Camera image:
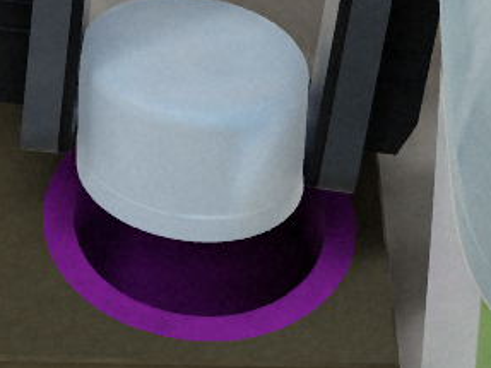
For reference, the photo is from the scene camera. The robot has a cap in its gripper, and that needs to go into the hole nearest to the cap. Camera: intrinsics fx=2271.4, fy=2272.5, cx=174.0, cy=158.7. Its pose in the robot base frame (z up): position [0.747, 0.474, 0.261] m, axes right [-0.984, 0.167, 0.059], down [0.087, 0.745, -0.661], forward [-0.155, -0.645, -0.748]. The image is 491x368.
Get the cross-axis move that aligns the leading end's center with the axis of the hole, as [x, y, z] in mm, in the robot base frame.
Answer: [-1.1, 4.0, 0.0]

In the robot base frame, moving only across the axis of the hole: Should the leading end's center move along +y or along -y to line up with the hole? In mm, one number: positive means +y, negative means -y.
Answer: 4.0

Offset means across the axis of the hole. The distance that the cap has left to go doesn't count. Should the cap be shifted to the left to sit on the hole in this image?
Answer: No

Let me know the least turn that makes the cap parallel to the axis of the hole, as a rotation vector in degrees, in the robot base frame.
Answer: [-12, 6, 0]

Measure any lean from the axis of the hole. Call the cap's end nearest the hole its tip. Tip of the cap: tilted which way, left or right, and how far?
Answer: 2.4° to the left

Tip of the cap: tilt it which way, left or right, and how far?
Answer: 2.4° to the right

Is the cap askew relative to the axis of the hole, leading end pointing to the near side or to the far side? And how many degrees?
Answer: 13.1° to the near side

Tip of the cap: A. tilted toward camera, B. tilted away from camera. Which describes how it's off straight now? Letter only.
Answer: A

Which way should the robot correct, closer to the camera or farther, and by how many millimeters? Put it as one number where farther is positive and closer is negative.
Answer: -3.6 mm

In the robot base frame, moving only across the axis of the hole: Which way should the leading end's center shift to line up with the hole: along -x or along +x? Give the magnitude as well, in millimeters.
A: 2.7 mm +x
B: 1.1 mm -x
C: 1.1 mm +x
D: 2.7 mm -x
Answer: B

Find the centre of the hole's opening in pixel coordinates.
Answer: (199, 218)

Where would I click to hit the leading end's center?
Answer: (189, 172)

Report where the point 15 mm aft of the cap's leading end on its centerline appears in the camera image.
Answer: (203, 84)

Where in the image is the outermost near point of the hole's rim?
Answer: (189, 318)

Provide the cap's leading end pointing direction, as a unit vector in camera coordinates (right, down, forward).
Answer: [-0.12, 0.81, 0.58]

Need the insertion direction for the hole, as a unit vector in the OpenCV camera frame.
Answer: [-0.06, 0.66, 0.75]

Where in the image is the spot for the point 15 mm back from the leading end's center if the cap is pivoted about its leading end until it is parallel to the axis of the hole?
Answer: (196, 99)

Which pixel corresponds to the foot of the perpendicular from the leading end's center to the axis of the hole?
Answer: (202, 193)

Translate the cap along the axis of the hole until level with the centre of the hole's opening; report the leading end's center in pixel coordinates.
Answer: (187, 197)
